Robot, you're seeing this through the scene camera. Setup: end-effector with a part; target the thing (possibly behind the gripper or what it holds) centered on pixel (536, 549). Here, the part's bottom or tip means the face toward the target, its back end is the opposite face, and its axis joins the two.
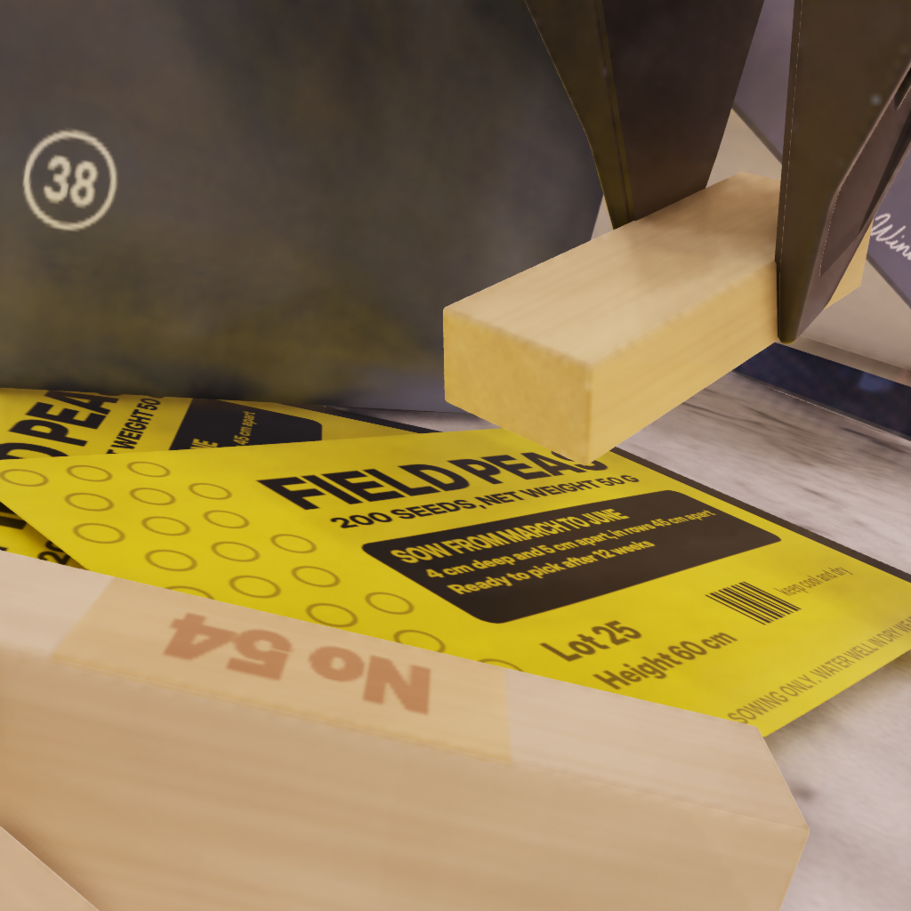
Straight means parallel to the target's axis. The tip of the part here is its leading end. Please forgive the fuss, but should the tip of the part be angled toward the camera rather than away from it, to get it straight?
Yes

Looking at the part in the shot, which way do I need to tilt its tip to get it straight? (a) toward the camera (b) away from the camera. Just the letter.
a

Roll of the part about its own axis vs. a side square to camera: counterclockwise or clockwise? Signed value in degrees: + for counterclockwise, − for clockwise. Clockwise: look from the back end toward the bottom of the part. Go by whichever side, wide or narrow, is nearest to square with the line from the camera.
-32

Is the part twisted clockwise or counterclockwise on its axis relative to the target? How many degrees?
Clockwise, 1°

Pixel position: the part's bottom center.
(671,339)

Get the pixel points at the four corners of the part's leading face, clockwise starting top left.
(442,402), (731,249), (861,287), (585,468)

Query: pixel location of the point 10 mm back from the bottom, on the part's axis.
(677,279)

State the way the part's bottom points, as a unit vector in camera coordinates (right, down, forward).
[0.01, 0.84, 0.54]

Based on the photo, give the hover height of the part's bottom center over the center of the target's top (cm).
3.9 cm

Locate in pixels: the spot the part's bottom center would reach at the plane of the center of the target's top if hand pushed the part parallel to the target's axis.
(600,569)
